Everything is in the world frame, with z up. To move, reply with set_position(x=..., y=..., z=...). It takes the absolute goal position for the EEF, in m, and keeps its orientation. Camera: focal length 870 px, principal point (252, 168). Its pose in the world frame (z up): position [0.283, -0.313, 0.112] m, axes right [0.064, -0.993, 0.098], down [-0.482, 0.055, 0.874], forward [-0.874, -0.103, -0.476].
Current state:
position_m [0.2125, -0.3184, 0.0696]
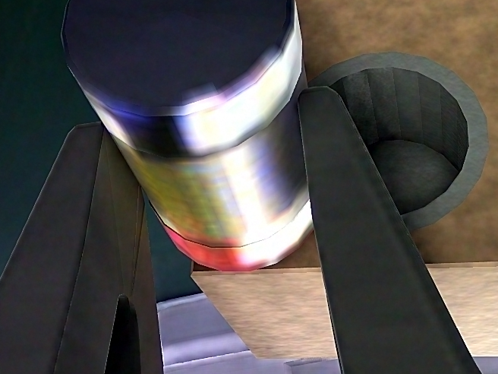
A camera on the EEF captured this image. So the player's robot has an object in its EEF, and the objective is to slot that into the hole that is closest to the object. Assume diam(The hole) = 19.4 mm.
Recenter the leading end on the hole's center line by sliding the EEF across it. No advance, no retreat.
set_position(x=0.2170, y=-0.3342, z=0.0649)
